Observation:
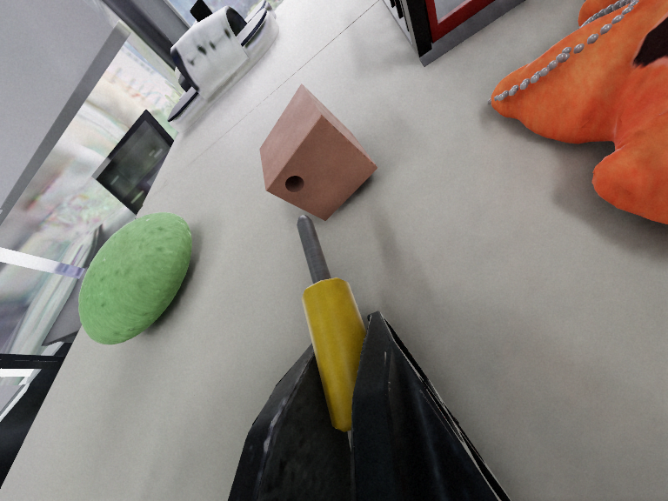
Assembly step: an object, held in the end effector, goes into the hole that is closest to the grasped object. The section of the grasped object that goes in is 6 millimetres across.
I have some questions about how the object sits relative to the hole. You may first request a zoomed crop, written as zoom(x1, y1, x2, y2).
zoom(220, 160, 370, 310)
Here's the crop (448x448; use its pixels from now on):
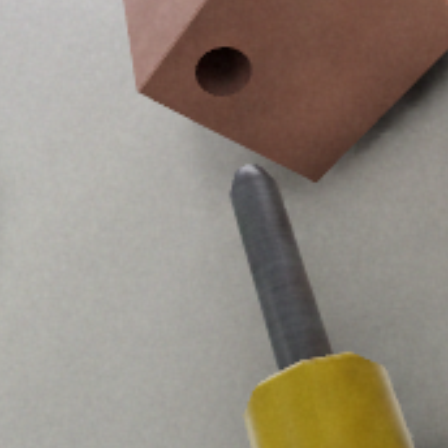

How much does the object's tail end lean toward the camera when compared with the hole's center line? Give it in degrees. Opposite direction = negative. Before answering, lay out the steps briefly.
Leading end at (248, 173)
30 mm back along its center line: (317, 400)
If it were straight, that would be at (308, 382)
The difference has a component of 22.7 px away from the camera
At about 4.86 px/mm, that's 22.7 / 4.86 = 4.7 mm
Its tail end leans asin(4.7 / 30) = 9° that way, so its leading end points toward the camera
So: -9

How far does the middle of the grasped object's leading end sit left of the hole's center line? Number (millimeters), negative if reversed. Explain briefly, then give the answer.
Leading end at (248, 173), hole at (223, 72)
Gap along the axis ≈ 21.2 mm
Pushed straight in, it lands at (220, 73)
Its miss has a component of 4.0 px left
Scale that way ≈ 7.11 px/mm
Offset = 4.0 / 7.11 = 0.6 mm
So: 0.6

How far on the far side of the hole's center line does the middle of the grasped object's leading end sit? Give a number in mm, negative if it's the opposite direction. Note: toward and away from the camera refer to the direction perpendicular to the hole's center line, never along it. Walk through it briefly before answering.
Leading end at (248, 173), hole at (223, 72)
Gap along the axis ≈ 21.2 mm
Pushed straight in, it lands at (220, 73)
Its miss has a component of 0.6 px away from the camera
Scale that way ≈ 6.17 px/mm
Offset = 0.6 / 6.17 = 0.1 mm
So: 0.1

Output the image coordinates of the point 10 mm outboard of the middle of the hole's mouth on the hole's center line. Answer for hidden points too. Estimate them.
(236, 115)

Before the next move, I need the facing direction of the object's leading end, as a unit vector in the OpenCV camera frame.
[-0.30, -0.83, 0.47]
